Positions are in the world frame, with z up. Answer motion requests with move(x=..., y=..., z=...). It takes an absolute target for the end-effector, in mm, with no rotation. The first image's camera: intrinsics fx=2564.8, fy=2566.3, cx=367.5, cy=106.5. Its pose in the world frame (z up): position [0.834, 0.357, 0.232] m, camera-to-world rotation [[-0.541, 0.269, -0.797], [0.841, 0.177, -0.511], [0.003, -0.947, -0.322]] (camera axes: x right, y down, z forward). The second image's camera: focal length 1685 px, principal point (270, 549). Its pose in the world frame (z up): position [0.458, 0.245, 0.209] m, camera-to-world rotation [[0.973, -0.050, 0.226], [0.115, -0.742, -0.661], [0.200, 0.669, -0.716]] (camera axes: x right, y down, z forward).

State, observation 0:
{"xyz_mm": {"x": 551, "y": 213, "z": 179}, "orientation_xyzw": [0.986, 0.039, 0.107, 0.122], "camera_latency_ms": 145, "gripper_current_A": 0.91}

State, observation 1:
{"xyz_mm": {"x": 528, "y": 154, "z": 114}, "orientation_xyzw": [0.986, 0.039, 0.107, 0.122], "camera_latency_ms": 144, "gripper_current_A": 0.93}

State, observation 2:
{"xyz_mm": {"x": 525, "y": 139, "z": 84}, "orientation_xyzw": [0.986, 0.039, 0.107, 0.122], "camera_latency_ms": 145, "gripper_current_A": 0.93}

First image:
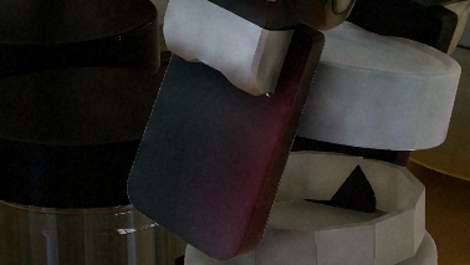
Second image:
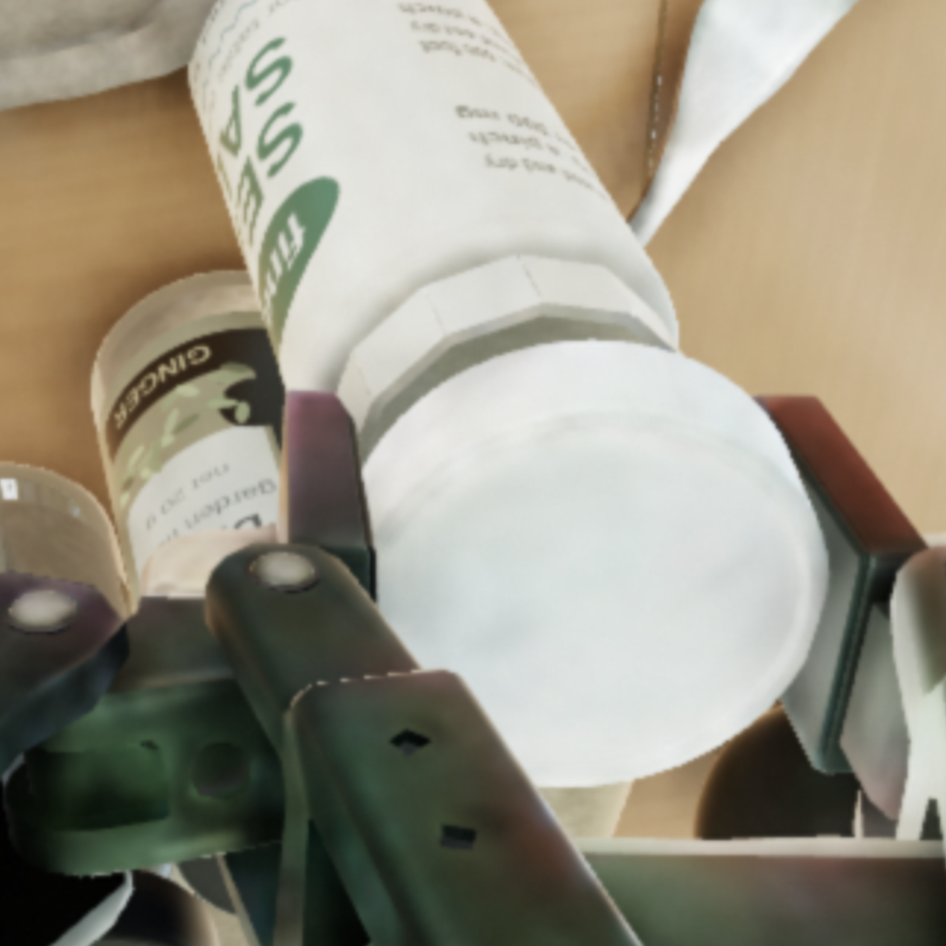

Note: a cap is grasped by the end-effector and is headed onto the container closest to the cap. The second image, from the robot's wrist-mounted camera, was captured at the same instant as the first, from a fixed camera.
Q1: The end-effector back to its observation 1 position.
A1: move(x=528, y=154, z=114)
